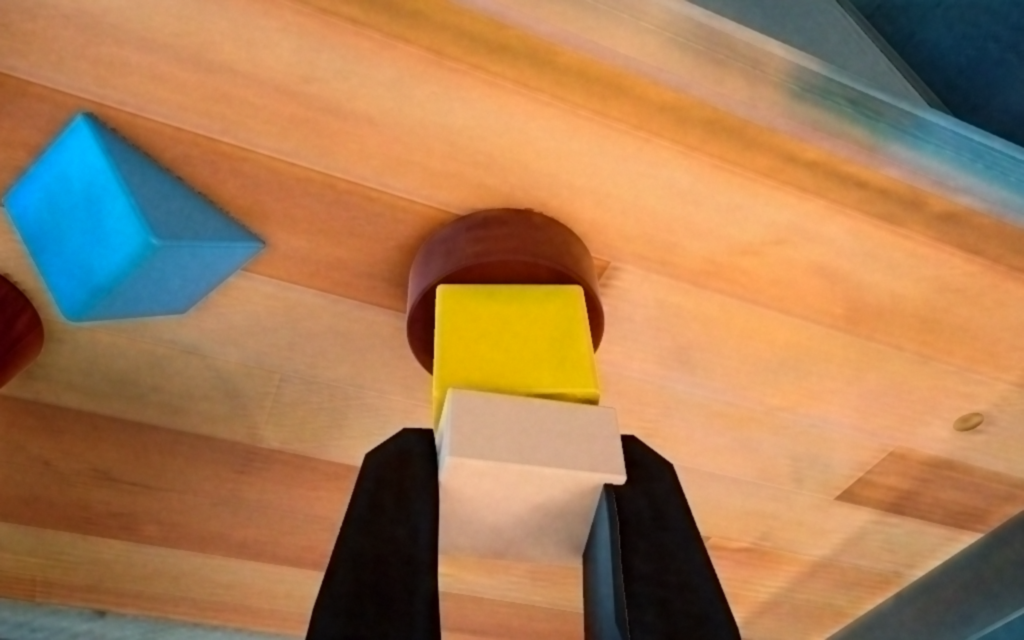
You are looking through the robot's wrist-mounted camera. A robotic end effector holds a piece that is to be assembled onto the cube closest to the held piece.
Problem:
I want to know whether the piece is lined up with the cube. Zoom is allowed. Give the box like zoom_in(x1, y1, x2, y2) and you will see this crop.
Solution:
zoom_in(360, 280, 720, 640)
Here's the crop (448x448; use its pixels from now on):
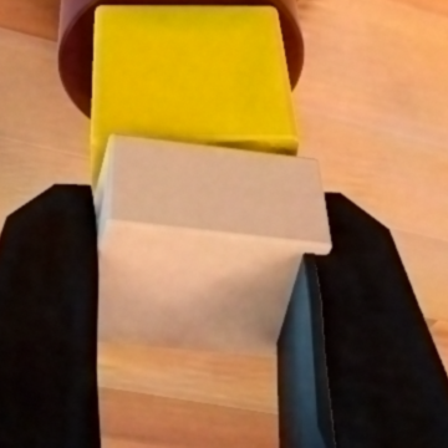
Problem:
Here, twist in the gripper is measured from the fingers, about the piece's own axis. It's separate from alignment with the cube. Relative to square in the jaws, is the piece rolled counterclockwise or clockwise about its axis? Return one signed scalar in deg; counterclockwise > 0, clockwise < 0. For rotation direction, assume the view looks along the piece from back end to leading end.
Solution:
-8
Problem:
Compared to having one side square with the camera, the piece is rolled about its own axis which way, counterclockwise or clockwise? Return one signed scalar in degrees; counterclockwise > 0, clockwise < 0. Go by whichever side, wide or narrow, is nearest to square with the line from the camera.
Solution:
-14
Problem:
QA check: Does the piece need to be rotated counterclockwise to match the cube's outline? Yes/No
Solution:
Yes
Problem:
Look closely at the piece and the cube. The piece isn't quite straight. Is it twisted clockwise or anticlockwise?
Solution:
clockwise
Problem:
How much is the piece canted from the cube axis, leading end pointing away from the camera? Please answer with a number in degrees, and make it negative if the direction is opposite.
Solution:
-1
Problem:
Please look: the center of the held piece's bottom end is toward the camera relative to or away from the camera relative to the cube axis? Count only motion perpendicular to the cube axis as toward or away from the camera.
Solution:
toward
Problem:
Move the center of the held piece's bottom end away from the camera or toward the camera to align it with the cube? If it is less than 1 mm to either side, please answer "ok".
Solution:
away
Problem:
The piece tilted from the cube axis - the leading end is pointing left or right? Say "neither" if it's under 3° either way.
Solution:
neither
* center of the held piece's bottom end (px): [193, 208]
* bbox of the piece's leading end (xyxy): [79, 130, 320, 273]
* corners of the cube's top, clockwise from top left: [89, 140], [302, 140], [278, 262], [92, 264]
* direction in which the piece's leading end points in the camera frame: [-0.02, -0.70, 0.71]
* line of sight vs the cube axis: 53°
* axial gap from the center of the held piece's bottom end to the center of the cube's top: 2 mm
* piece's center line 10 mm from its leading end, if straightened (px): [197, 268]
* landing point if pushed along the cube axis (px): [192, 198]
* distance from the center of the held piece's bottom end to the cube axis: 2 mm
